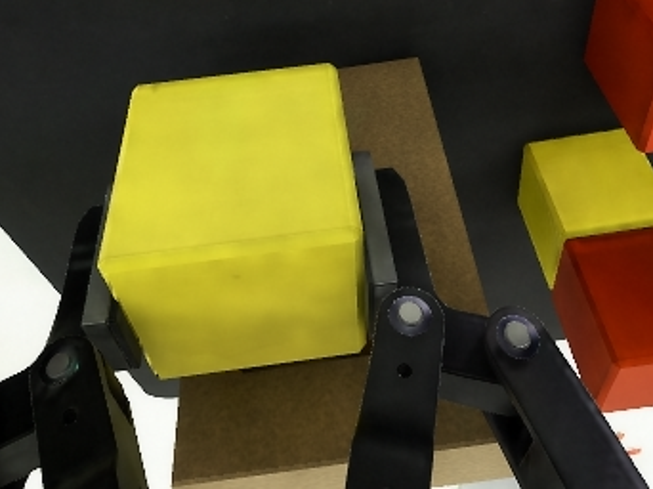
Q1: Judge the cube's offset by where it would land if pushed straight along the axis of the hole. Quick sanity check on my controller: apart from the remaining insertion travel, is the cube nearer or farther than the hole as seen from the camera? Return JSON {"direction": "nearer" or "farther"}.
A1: {"direction": "nearer"}
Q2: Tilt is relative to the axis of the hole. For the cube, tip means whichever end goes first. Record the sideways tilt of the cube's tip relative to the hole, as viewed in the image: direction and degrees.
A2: Left, 4°
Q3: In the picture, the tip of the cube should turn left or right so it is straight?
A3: right
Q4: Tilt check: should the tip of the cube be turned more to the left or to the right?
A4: right
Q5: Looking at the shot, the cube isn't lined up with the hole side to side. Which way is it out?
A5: Left
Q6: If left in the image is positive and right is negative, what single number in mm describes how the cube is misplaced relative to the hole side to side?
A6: +13 mm
